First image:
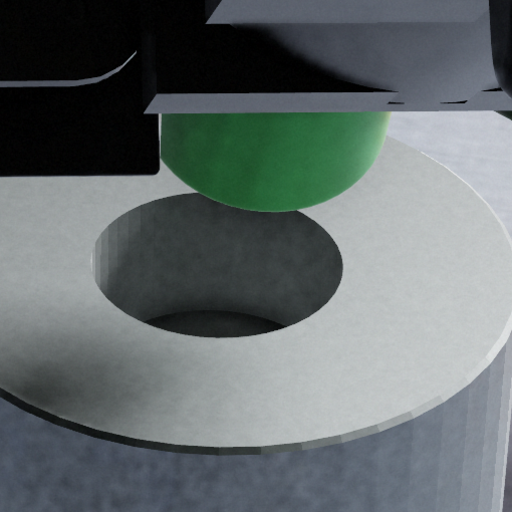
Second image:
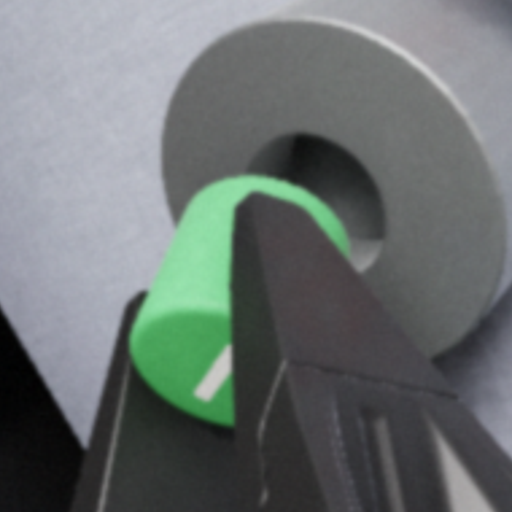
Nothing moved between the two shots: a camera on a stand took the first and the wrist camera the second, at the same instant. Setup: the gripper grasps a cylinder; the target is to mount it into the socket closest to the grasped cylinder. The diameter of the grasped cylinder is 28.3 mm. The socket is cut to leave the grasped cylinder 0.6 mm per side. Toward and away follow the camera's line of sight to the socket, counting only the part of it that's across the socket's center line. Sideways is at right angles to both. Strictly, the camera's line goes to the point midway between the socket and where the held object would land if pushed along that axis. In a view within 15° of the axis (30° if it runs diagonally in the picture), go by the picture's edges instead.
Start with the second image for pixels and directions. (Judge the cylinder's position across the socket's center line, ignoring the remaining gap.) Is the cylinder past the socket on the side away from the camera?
No

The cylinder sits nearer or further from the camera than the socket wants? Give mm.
Nearer, 4.9 mm.

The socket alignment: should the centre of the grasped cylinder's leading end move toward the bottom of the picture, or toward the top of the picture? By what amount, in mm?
down, 0.8 mm

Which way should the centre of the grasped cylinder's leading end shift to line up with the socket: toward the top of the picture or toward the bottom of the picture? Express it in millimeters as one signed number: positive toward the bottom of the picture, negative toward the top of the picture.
+0.8

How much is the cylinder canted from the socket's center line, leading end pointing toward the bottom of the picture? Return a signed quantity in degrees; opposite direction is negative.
-22

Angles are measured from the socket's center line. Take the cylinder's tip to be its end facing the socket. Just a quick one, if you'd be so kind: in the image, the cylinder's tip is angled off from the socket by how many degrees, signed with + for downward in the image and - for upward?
-22°

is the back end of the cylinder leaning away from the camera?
no
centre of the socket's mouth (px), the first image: (216, 262)
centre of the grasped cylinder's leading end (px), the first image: (263, 113)
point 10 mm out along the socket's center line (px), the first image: (219, 192)
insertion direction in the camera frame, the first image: [0.01, 0.81, 0.58]
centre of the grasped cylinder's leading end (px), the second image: (265, 239)
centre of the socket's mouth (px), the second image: (311, 208)
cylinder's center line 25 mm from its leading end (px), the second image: (225, 351)
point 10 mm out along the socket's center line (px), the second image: (283, 231)
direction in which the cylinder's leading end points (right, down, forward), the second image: [0.33, -0.69, 0.64]
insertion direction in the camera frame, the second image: [0.63, -0.44, 0.64]
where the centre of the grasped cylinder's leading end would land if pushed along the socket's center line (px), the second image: (325, 192)
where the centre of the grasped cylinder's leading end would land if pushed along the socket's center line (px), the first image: (257, 257)
